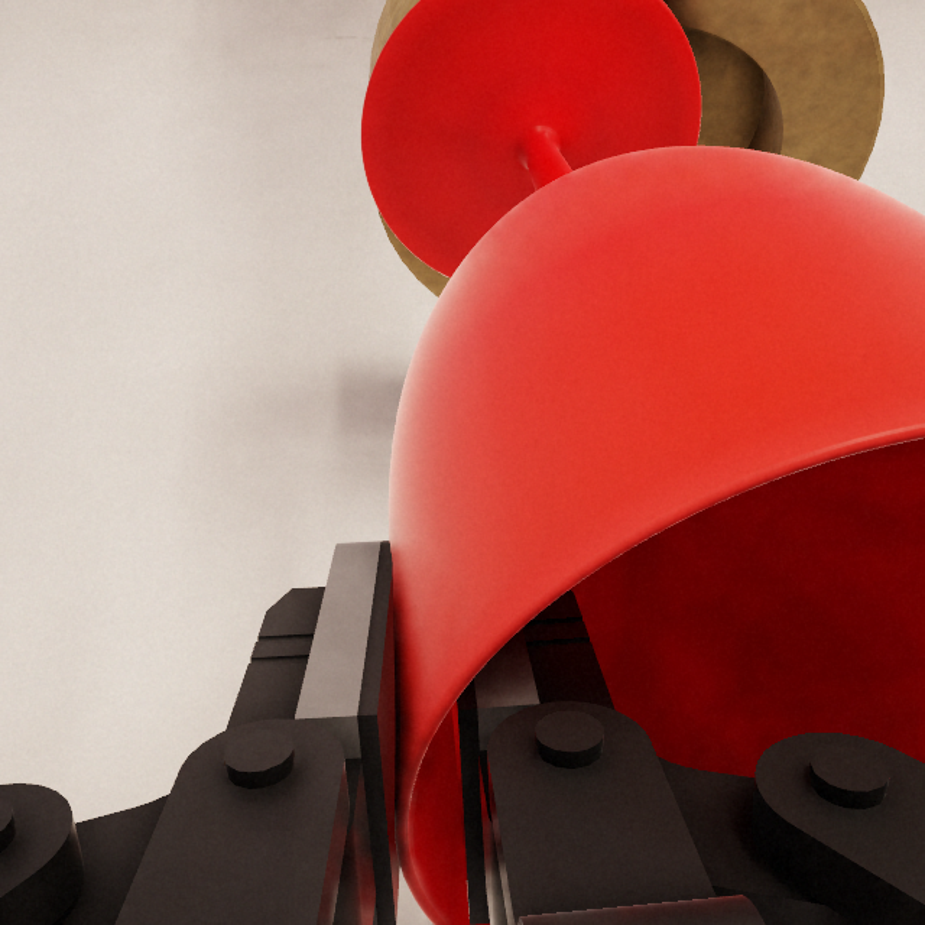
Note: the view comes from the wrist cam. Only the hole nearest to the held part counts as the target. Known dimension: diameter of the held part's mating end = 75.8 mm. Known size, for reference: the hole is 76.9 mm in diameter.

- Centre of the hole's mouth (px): (624, 170)
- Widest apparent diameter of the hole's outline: 324 px
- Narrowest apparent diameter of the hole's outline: 246 px
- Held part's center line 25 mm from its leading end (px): (553, 180)
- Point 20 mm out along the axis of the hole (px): (639, 225)
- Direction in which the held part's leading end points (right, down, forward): [-0.12, -0.61, 0.78]
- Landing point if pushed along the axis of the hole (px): (525, 104)
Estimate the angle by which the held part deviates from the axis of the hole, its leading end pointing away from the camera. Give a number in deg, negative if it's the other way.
15
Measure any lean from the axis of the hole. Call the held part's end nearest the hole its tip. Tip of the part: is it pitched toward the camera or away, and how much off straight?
Away, 15°
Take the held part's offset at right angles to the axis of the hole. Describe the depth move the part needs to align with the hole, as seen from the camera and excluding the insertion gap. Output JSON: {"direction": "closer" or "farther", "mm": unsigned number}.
{"direction": "farther", "mm": 26.4}
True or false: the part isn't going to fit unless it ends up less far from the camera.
False
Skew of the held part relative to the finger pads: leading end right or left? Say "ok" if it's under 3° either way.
Left
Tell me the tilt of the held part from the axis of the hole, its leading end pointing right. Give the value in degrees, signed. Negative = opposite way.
-7
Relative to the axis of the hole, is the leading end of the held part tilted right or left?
Left
